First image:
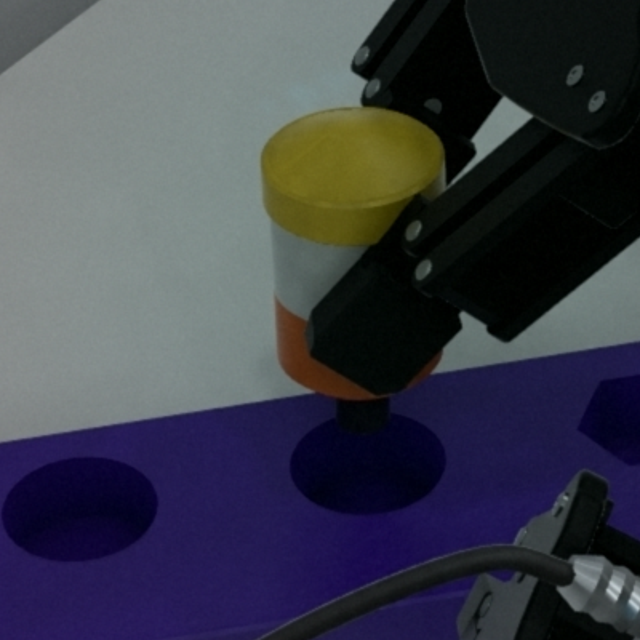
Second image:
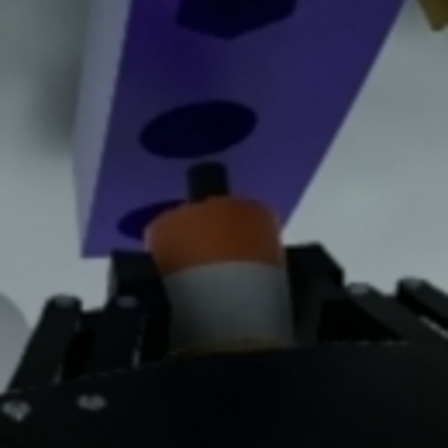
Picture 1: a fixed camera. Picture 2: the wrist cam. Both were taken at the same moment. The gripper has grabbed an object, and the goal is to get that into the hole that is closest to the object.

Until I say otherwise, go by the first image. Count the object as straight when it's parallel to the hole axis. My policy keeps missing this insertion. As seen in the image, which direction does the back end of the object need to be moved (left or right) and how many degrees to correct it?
Left, 2 degrees
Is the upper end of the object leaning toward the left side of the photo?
No
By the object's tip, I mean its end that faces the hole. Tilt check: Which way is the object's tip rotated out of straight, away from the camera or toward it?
The tip is rotated 4° toward the camera.
